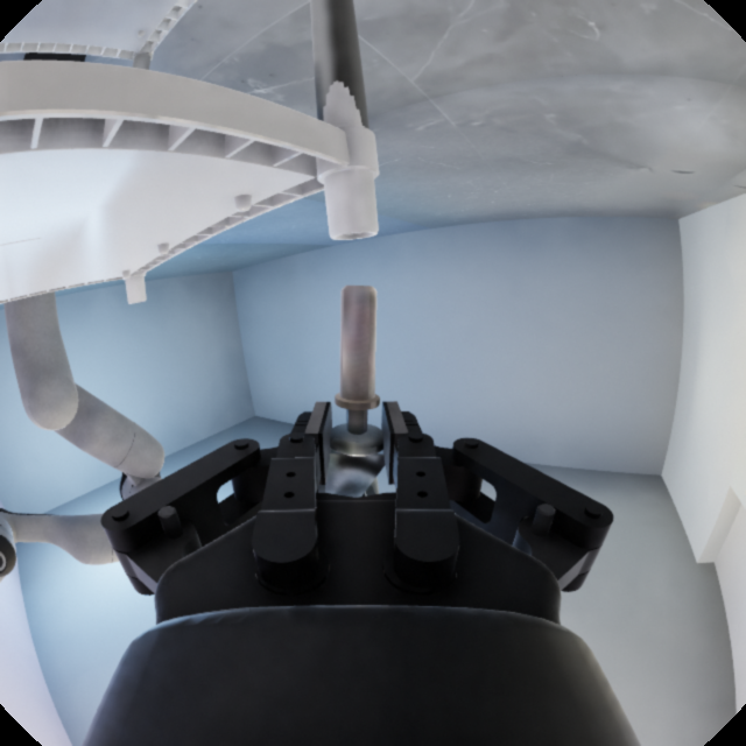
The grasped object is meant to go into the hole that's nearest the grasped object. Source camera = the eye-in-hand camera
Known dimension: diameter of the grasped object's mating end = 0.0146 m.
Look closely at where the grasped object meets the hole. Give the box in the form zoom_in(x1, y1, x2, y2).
zoom_in(260, 210, 520, 470)
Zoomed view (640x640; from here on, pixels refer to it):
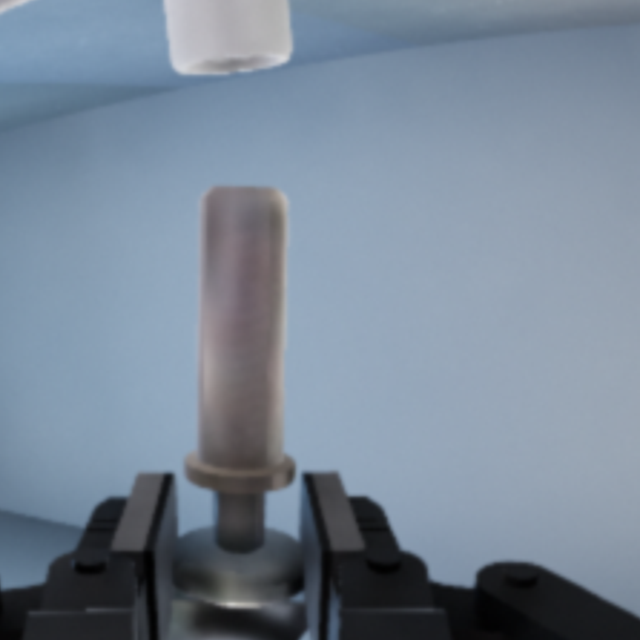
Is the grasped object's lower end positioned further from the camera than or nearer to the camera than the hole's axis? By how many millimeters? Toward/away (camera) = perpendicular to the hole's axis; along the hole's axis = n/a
Hard to tell from this view: probably between 11.0 mm nearer and 3.0 mm further. I'd look again from closer, or from another side.
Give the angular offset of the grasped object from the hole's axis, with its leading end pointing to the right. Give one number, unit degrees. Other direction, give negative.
8
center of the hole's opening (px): [232, 64]
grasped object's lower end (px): [244, 187]
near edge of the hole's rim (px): [231, 57]
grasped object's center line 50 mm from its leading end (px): [235, 478]
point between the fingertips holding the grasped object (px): [238, 535]
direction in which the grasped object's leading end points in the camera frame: [0.04, -0.97, -0.23]
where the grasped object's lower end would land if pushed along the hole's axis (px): [231, 62]
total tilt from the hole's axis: 8°
